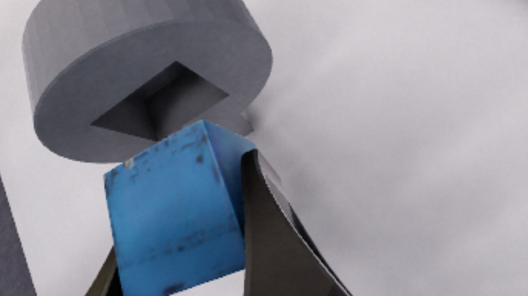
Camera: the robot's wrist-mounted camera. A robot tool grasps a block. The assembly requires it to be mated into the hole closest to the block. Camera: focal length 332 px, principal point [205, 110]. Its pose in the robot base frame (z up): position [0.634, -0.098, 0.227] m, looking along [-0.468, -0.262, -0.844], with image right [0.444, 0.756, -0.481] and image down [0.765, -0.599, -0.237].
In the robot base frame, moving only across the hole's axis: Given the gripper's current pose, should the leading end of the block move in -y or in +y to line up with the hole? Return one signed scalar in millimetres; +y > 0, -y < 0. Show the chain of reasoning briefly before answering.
Move right ≈ -0.4 mm, along [0.09, 0.88, -0.46]
Move away from the camera ≈ 8.1 mm, along [-0.05, -0.45, -0.89]
y: -0.4 × 0.88 + 8.1 × -0.45 = -4.0 mm
Answer: -4.0
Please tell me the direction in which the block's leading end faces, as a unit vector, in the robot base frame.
[-0.99, 0.17, -0.02]
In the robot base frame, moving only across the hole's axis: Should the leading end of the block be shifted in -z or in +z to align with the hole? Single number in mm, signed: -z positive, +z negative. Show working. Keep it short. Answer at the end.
Move right ≈ -0.4 mm, along [0.09, 0.88, -0.46]
Move away from the camera ≈ 8.1 mm, along [-0.05, -0.45, -0.89]
z: -0.4 × -0.46 + 8.1 × -0.89 = -7.0 mm
Answer: 7.0
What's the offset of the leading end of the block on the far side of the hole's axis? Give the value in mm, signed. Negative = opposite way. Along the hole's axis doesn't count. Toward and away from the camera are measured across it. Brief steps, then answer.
Leading end at [184, 156], hole at [165, 108]
Gap along the axis ≈ 30.2 mm
Pushed straight in, it lands at [163, 100]
Its miss has a component of 8.2 px towards the camera
Scale that way ≈ 1.01 px/mm
Offset = 8.2 / 1.01 = 8.1 mm
Answer: -8.1
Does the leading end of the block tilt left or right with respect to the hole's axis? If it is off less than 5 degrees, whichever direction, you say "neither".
neither
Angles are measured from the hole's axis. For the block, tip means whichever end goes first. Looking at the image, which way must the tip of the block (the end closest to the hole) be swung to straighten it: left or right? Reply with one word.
left
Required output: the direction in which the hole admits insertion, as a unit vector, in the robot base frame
[-0.99, 0.11, 0.00]
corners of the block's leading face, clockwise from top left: [100, 173], [202, 116], [255, 141], [172, 182]
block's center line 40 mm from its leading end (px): [212, 250]
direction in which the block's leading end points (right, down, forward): [-0.30, -0.85, 0.44]
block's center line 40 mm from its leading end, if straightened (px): [218, 248]
